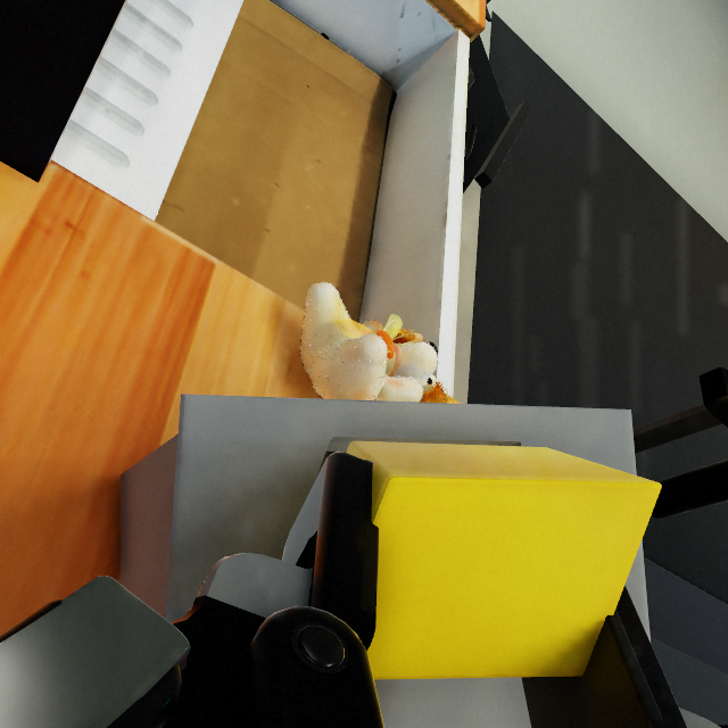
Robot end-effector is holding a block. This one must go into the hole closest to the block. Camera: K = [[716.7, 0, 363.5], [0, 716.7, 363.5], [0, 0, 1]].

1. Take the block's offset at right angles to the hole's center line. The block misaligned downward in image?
Yes

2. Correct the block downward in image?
No

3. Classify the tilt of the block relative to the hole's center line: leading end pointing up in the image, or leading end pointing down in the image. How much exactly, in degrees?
14° up

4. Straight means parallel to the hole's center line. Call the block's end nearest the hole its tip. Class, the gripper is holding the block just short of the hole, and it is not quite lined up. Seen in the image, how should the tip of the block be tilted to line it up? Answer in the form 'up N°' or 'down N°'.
down 14°

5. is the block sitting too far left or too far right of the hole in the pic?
too far right

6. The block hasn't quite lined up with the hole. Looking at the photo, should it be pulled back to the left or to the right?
It should be pulled back to the left.
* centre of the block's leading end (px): [423, 514]
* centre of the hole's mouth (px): [406, 508]
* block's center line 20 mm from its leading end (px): [452, 541]
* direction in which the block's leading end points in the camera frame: [-0.15, -0.01, 0.99]

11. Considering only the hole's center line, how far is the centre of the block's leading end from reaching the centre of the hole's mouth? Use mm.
Hard to tell from nearly end-on: probably 0 to 16 mm. A side view would settle it.
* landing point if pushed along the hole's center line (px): [417, 515]
